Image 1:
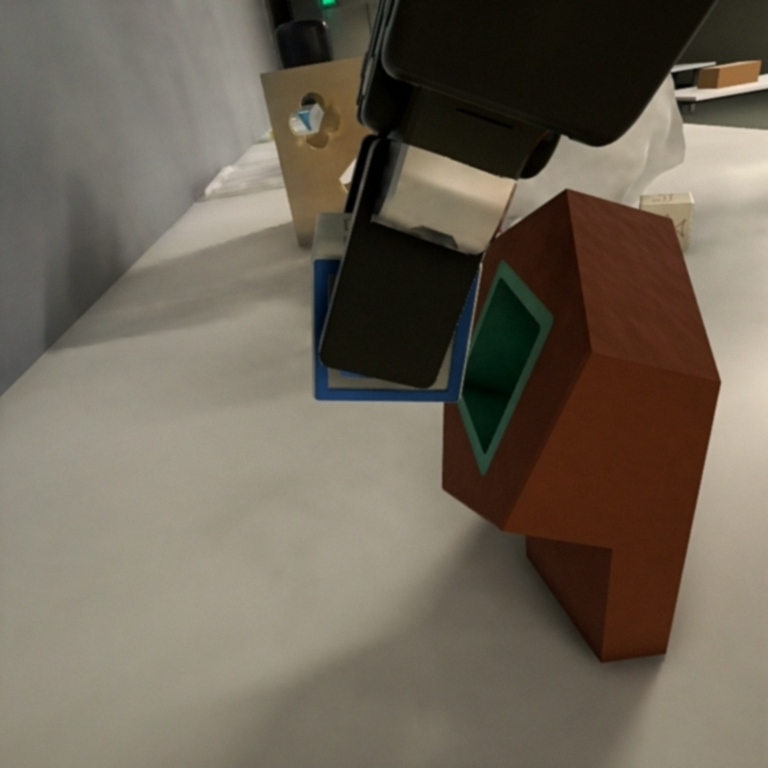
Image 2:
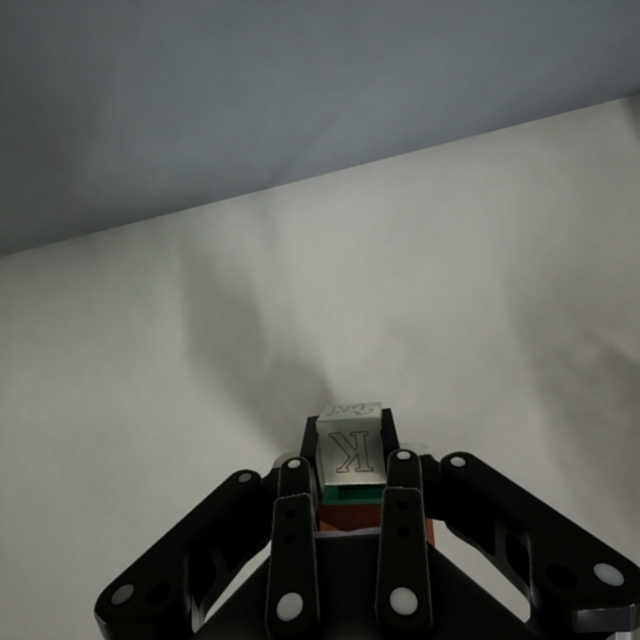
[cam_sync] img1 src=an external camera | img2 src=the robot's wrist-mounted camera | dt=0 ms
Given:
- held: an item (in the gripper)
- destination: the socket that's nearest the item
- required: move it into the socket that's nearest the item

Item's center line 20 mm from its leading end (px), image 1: (363, 304)
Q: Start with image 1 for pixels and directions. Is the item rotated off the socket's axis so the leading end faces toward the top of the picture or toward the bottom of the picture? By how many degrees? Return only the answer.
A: 11° up
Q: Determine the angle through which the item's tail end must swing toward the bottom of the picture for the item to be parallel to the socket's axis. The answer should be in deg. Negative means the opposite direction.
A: -11
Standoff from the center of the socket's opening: 0.0120 m
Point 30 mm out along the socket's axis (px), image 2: (353, 427)
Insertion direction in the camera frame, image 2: [0.14, 0.97, 0.18]
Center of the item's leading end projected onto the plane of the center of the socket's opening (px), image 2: (361, 491)
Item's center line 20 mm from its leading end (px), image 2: (353, 430)
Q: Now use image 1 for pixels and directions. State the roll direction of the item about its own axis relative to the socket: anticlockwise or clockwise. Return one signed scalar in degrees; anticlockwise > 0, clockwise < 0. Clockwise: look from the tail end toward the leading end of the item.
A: -3
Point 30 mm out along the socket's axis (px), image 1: (363, 333)
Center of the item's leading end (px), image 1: (457, 306)
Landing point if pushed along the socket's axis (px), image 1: (508, 318)
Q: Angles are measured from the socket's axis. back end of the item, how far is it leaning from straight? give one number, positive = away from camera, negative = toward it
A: +3°
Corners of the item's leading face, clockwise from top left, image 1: (453, 216), (484, 261), (460, 405), (437, 337)
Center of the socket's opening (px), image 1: (492, 361)
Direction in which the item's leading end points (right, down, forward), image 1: [1.00, 0.01, 0.09]
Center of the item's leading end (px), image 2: (358, 470)
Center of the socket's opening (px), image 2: (360, 478)
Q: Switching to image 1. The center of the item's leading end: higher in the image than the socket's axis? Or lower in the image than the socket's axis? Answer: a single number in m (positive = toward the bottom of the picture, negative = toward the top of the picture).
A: -0.0099
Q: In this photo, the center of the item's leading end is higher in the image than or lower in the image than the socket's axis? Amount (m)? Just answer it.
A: 0.0099 m higher
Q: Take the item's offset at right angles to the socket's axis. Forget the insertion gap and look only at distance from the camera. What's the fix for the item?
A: Move it away from the camera.
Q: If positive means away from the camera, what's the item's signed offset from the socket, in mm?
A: -3.0 mm
